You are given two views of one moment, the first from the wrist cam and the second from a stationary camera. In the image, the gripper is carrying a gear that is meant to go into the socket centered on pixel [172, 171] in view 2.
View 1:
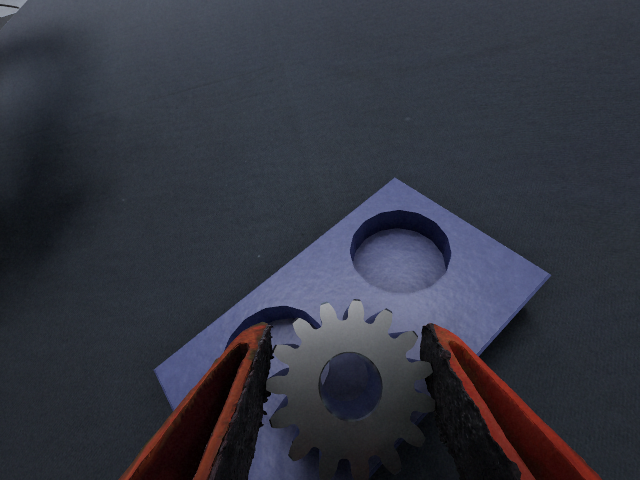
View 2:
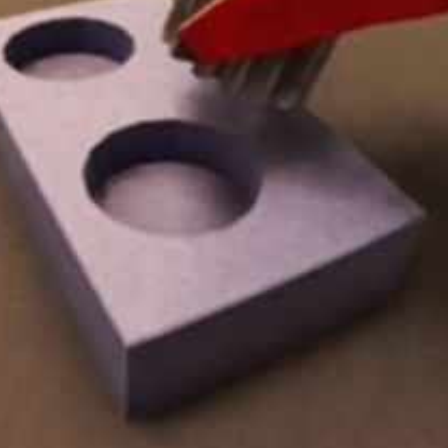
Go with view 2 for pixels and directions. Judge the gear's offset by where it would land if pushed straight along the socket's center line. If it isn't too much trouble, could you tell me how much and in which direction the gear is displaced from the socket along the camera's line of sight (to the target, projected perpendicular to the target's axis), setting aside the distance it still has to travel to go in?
27.4 mm away from the camera
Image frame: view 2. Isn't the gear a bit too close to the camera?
No
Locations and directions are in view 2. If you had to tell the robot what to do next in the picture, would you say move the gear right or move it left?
I'd say move it left.
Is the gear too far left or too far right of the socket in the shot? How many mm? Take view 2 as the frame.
Right, 13.0 mm
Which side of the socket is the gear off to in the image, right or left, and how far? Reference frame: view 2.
Right, 13.0 mm
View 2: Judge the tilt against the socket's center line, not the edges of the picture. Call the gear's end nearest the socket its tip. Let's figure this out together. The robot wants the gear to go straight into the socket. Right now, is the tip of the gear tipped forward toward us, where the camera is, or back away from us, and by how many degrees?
Forward toward us, 6.9 degrees.
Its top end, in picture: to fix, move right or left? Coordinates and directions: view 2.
left
